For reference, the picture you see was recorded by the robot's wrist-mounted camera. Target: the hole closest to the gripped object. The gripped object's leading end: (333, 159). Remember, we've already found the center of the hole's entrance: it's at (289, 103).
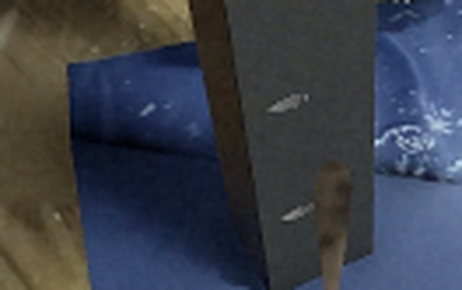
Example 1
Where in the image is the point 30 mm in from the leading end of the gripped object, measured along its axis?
(332, 254)
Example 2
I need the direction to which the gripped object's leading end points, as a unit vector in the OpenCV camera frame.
[-0.03, -0.73, 0.68]
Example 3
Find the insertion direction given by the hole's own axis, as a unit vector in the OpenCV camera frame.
[-0.48, -0.66, 0.58]
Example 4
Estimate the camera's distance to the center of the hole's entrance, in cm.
24.7 cm
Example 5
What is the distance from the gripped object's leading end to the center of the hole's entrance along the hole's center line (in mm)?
30.7 mm
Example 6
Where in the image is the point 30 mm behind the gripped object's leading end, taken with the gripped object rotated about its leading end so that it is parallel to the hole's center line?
(388, 243)
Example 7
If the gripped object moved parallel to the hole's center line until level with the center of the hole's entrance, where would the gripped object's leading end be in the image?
(285, 86)
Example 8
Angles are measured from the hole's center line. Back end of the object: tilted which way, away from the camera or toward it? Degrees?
Toward the camera, 10°
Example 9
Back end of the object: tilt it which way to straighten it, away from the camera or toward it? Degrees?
Away from the camera, 10°
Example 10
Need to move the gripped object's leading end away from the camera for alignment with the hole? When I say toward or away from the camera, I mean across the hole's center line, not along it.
yes
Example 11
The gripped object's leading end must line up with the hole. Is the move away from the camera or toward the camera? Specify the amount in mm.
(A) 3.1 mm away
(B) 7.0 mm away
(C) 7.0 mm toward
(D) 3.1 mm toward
B
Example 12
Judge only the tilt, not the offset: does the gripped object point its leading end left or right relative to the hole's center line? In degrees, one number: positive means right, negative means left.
25
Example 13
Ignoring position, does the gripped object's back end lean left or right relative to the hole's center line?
left
